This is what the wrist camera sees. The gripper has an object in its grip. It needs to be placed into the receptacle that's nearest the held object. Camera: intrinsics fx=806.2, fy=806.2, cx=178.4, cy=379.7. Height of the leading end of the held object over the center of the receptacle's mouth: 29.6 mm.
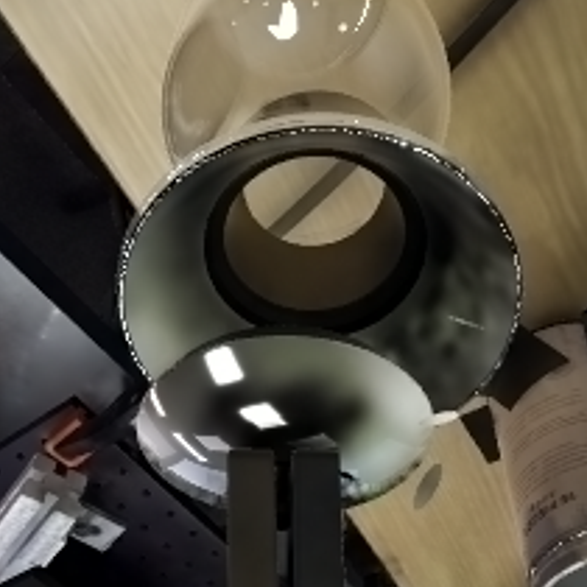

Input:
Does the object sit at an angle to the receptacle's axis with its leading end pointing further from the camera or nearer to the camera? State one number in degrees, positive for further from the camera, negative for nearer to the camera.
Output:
-9
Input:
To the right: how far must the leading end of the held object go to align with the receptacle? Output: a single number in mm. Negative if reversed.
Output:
5.4
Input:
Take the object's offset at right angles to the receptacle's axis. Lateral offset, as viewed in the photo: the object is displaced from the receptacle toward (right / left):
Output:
Left
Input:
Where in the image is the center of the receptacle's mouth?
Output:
(310, 315)
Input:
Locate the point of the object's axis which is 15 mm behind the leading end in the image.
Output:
(282, 475)
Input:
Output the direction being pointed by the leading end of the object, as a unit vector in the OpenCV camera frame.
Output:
[0.08, -0.75, 0.65]
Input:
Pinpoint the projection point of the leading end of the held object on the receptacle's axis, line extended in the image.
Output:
(311, 410)
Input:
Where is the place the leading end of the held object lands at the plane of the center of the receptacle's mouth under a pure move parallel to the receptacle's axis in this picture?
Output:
(284, 312)
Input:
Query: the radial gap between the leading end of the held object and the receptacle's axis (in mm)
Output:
5.4
